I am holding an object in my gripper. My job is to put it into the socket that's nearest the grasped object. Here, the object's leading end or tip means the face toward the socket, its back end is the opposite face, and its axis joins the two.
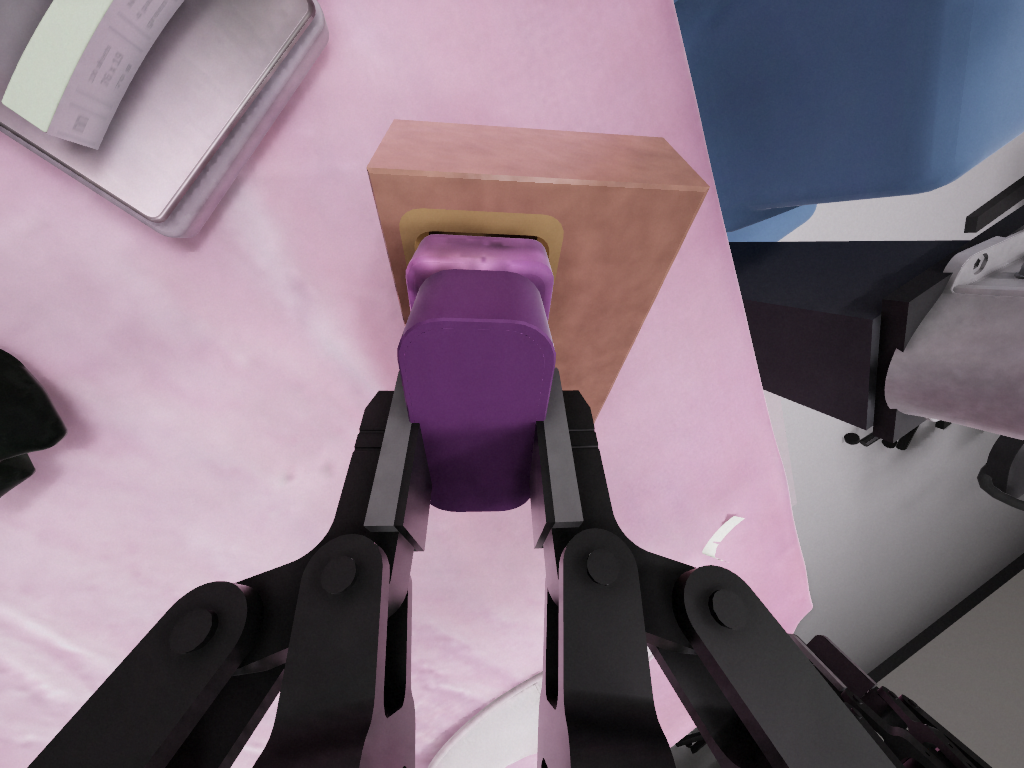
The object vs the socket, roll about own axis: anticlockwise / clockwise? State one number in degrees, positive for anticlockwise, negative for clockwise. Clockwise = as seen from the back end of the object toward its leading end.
0
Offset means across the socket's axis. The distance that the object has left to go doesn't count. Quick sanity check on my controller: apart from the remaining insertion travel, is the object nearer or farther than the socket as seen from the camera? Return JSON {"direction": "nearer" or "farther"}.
{"direction": "nearer"}
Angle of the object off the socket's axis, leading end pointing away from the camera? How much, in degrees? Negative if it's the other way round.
+12
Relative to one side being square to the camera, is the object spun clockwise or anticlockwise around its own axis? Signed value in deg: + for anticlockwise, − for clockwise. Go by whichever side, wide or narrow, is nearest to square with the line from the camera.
+1
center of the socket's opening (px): (482, 329)
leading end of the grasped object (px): (483, 341)
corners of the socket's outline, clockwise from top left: (411, 230), (552, 236), (526, 390), (438, 389)
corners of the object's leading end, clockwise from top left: (418, 231), (547, 237), (525, 413), (438, 412)
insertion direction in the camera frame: [-0.04, -0.79, 0.62]
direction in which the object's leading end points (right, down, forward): [-0.05, -0.64, 0.76]
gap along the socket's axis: 0.0088 m
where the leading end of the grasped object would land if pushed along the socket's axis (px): (483, 322)
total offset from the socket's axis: 0.0034 m
